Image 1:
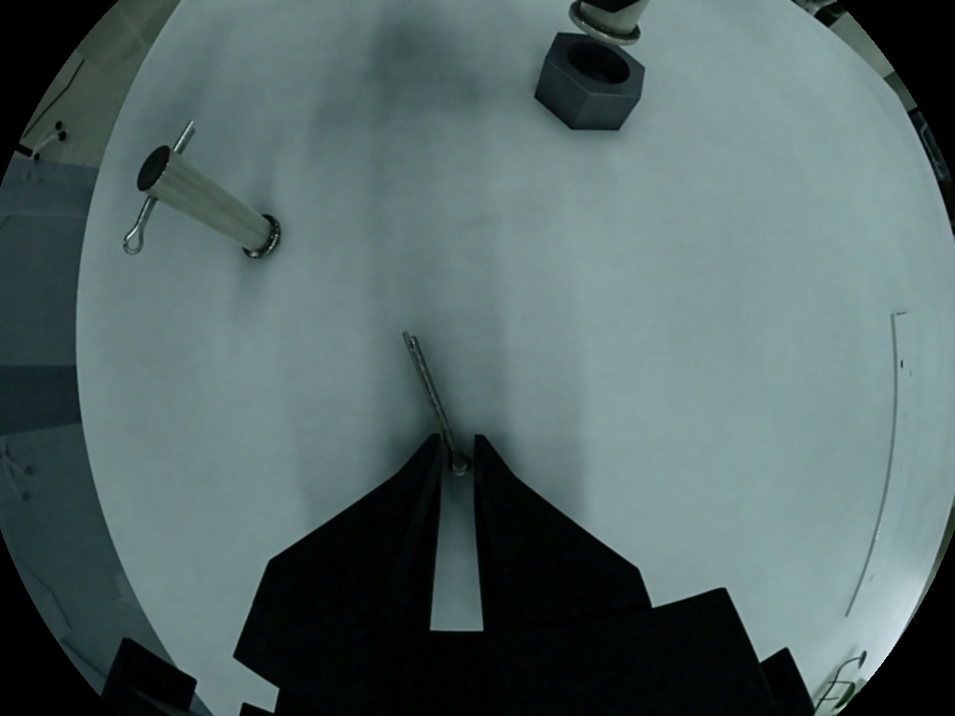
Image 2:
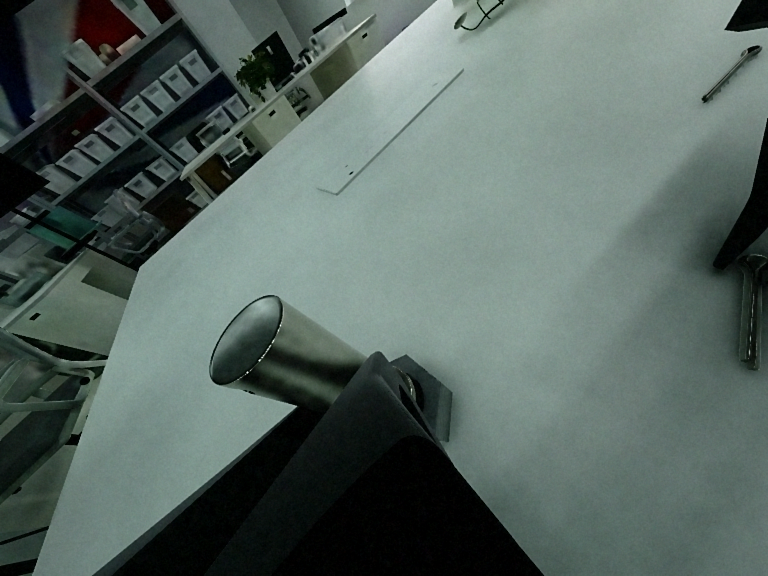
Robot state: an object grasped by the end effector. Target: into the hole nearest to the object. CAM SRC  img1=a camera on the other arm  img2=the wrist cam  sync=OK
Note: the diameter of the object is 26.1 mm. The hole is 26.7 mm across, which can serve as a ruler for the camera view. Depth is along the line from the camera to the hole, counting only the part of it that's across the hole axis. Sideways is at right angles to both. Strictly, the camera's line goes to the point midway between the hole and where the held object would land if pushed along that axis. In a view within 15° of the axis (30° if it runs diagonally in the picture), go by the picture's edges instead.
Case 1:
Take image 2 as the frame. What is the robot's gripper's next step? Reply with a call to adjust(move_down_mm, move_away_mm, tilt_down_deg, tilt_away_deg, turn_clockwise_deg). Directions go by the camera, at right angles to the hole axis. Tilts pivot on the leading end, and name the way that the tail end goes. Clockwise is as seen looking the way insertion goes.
adjust(-1.6, 4.8, 1, -1, 0)
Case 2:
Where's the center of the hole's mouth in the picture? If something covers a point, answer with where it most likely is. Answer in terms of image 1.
(598, 61)
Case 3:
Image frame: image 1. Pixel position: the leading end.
(603, 24)
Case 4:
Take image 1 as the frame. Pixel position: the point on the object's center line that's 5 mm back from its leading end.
(608, 14)
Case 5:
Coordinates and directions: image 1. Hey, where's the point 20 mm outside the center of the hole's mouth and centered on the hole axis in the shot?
(615, 26)
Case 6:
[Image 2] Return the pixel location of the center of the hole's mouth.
(397, 400)
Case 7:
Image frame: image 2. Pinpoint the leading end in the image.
(385, 399)
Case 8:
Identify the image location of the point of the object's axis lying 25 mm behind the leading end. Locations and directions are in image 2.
(351, 383)
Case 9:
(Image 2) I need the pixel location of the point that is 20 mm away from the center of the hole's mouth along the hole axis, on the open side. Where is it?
(378, 392)
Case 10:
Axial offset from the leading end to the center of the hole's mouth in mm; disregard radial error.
21 mm
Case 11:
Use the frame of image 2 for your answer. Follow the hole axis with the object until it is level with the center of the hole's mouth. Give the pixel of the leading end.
(405, 407)
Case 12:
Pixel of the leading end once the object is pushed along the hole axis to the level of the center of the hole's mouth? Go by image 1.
(587, 60)
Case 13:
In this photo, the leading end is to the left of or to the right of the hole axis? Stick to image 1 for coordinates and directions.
Left
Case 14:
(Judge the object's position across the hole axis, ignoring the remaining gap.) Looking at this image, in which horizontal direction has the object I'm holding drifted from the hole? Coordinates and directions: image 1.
To the left.
